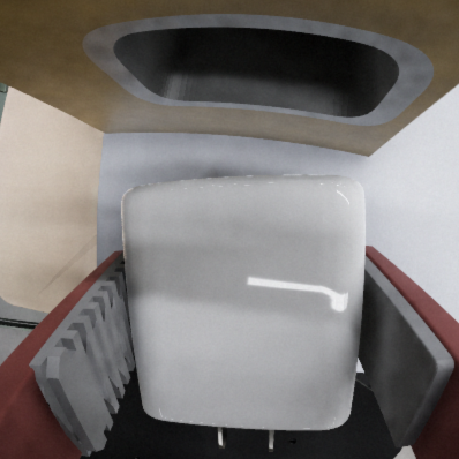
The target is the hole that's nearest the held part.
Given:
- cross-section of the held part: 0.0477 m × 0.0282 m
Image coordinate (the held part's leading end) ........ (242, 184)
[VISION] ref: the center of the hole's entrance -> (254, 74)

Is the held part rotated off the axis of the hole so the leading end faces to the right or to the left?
Left

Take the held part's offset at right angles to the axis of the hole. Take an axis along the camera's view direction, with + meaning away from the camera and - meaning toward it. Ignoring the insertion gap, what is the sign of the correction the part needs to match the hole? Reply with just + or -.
-

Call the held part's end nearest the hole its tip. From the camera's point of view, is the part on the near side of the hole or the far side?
The far side.

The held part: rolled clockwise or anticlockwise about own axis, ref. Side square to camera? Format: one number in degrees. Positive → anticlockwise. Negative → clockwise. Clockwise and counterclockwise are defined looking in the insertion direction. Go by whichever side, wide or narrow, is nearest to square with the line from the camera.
+7

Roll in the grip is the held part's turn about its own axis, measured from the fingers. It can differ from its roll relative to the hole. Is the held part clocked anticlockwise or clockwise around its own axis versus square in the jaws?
Anticlockwise

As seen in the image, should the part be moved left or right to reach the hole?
Left

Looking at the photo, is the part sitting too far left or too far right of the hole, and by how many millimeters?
Too far right, 1 mm
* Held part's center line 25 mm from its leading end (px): (245, 301)
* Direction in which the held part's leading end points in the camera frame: [-0.03, -0.98, -0.20]
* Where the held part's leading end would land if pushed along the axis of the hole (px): (255, 91)
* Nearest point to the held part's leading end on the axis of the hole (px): (240, 177)
